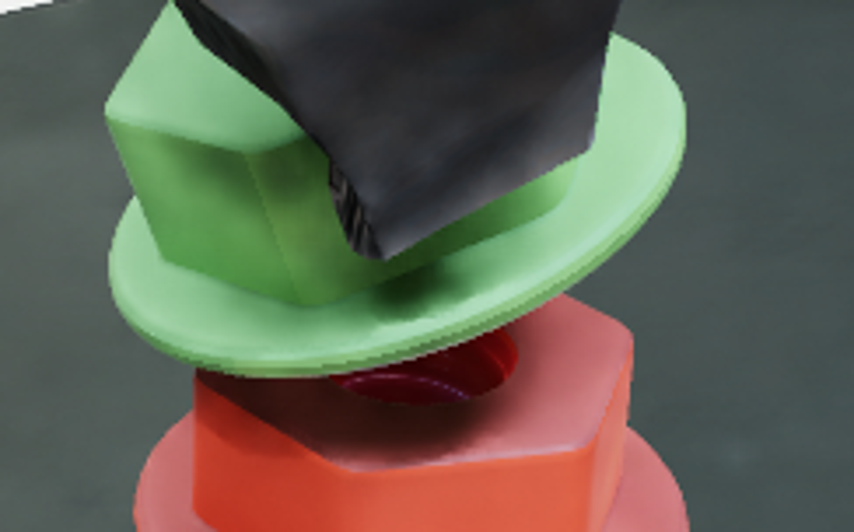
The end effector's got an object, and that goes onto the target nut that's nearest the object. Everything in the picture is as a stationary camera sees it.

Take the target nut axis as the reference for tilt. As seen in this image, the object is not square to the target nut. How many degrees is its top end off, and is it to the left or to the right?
19.5 degrees, to the left
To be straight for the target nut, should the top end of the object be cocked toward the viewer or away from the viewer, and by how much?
Away from the viewer, 4.4°
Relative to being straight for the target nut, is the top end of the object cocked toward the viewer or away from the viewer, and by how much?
Toward the viewer, 4.4°
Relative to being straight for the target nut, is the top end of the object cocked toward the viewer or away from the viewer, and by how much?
Toward the viewer, 4.4°
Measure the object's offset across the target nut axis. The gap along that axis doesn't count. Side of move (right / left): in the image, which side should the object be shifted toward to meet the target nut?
Right
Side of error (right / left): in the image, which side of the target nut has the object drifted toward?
Left
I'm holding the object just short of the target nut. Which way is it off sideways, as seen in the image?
Left.
